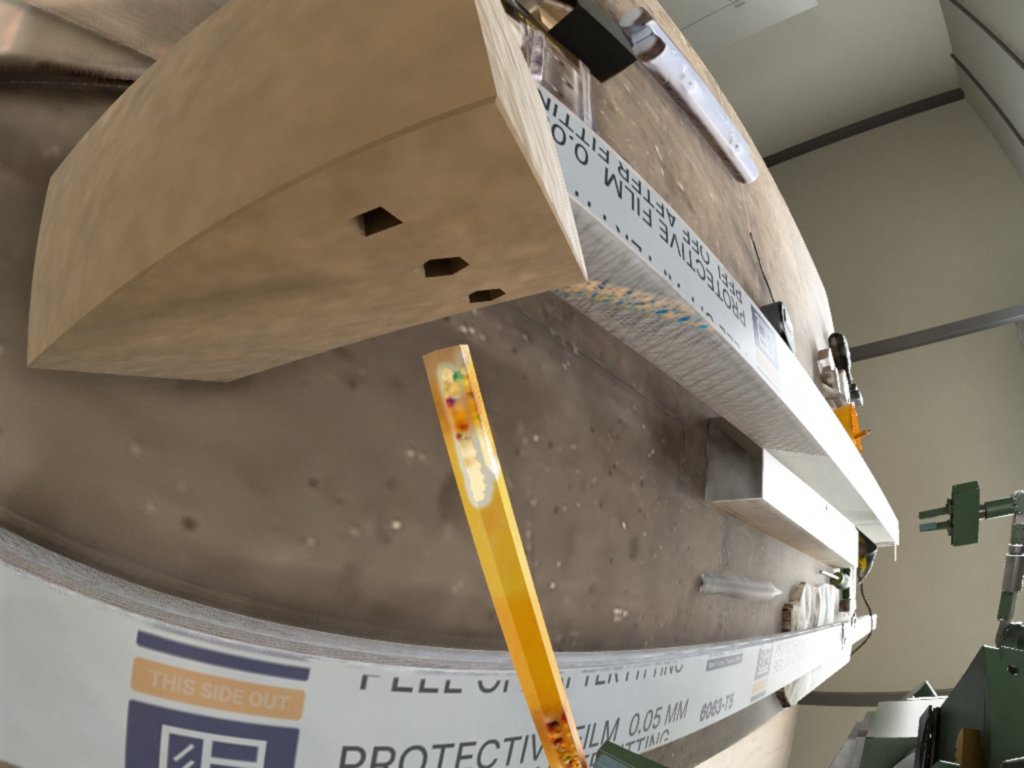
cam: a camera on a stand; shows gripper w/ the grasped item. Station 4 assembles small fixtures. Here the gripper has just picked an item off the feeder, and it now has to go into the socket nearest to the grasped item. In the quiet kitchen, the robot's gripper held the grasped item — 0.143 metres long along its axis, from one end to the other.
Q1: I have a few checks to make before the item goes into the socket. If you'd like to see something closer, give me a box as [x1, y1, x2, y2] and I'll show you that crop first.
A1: [230, 250, 540, 560]
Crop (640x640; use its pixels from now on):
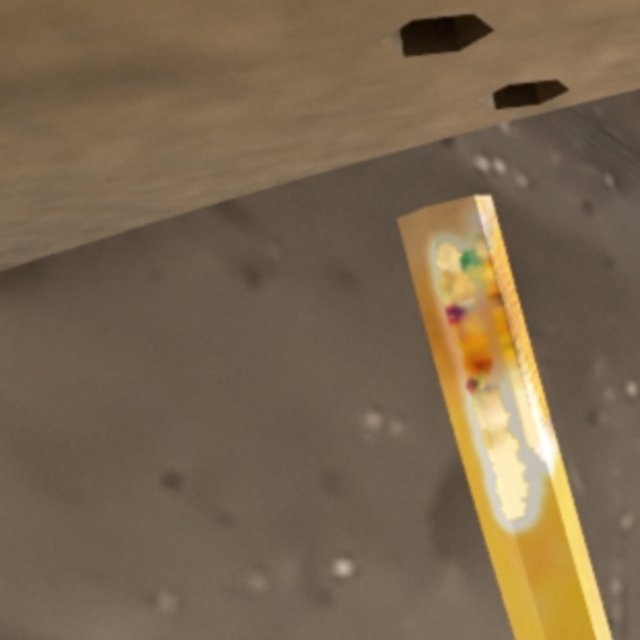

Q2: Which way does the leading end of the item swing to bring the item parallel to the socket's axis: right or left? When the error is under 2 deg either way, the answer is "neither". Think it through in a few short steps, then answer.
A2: Leading end at (444, 207)
30 mm back along its center line: (538, 550)
If it were straight, that would be at (507, 564)
The difference has a component of 33.0 px right
At about 11.97 px/mm, that's 33.0 / 11.97 = 2.8 mm
Its back end leans asin(2.8 / 30) = 5° that way, so its leading end points left
=> right

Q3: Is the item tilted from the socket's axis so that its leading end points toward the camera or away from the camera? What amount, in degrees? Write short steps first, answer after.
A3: If it were straight, the item would be seen about 79° from end-on
It's seen about 84° from end-on
Its back end leans 84 - 79 = 5° away from the camera, so its leading end points toward the camera
=> toward, 5 deg

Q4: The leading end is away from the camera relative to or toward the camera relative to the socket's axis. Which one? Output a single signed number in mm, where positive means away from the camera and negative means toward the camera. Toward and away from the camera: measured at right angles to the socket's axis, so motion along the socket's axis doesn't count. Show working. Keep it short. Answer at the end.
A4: Leading end at (444, 207), socket at (437, 36)
Gap along the axis ≈ 14.8 mm
Pushed straight in, it lands at (419, 42)
Its miss has a component of 2.9 px away from the camera
Scale that way ≈ 4.07 px/mm
Offset = 2.9 / 4.07 = 0.7 mm
=> 0.7
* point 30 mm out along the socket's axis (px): (494, 385)
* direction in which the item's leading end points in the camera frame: [-0.26, -0.97, 0.00]
